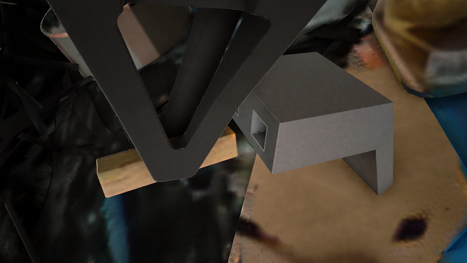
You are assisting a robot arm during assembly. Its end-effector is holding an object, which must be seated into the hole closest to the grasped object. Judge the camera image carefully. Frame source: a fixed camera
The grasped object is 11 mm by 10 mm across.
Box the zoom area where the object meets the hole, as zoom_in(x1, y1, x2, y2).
zoom_in(200, 80, 300, 180)
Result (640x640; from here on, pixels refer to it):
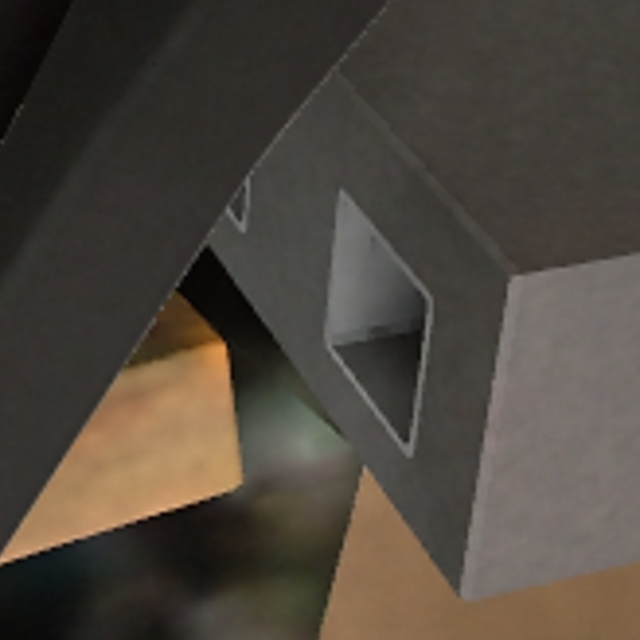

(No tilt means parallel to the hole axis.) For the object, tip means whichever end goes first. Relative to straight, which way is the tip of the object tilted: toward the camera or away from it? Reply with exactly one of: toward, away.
toward

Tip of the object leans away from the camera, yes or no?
No

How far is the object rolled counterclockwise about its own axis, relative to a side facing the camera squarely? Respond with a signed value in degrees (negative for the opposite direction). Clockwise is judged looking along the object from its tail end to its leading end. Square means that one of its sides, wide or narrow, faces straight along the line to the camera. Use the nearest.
-30

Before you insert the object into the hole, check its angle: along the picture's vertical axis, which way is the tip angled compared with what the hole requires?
Up

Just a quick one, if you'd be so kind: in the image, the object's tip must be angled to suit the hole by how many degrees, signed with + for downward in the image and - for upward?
+6°

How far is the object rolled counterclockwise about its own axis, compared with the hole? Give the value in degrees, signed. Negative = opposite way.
10

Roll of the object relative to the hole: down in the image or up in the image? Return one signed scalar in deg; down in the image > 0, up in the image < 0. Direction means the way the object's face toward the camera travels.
-10
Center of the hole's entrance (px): (375, 322)
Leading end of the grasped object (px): (203, 377)
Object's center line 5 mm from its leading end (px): (124, 400)
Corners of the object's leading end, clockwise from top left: (159, 268), (229, 341), (248, 490), (179, 409)
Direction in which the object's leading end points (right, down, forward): [0.92, -0.27, 0.28]
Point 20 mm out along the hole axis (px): (61, 380)
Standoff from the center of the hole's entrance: 11.2 mm
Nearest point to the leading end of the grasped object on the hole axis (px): (203, 354)
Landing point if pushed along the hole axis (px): (374, 345)
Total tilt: 6 deg
